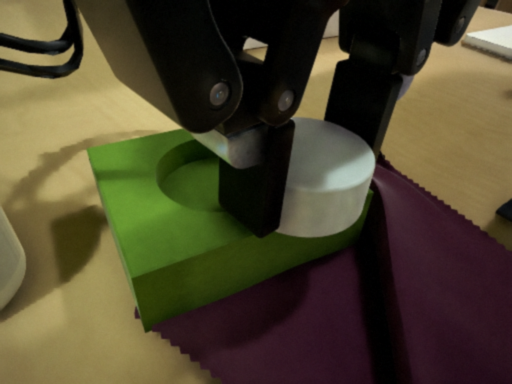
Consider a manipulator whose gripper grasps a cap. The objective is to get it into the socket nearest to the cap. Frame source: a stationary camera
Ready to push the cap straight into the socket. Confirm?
No. Move the cap 29 mm to the left and 12 mm further from the camera. Then slide it straight in.
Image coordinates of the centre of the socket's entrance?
(220, 169)
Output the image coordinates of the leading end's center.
(299, 192)
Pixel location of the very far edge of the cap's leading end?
(296, 158)
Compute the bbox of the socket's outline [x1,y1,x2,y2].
[155, 136, 283, 212]
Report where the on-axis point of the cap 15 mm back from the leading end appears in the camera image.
(305, 156)
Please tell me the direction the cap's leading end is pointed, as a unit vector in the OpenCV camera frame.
[-0.06, 0.78, 0.62]
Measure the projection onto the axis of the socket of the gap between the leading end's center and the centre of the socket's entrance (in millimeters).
1 mm
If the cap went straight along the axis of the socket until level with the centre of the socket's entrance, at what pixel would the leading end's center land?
(298, 195)
